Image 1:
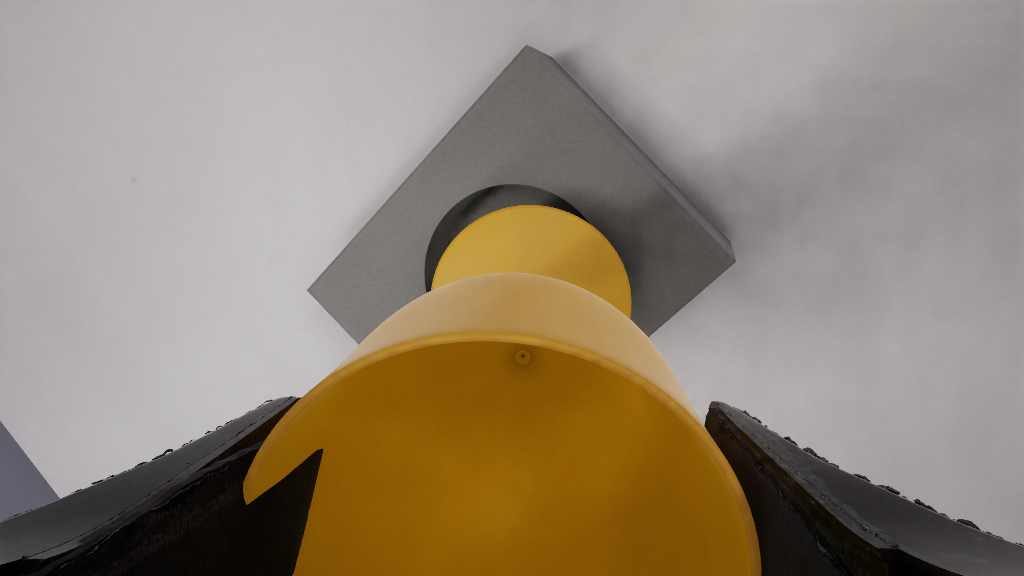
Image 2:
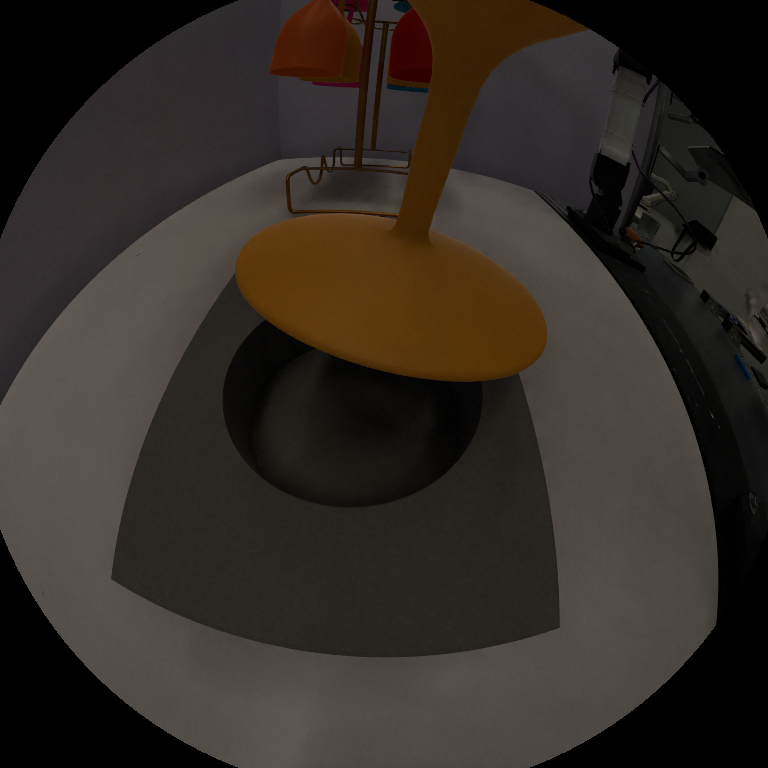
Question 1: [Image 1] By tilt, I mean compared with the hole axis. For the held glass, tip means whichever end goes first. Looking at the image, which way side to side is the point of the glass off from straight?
Left

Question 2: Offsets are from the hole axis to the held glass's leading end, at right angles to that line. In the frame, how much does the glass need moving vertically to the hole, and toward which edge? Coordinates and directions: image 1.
2 mm, toward the top edge

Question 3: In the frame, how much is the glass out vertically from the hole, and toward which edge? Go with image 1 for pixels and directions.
2 mm, toward the bottom edge

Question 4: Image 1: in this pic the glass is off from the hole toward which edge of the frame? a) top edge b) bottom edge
b

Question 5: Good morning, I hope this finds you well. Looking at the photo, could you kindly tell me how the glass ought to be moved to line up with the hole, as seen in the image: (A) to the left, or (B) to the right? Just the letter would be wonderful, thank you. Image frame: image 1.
A
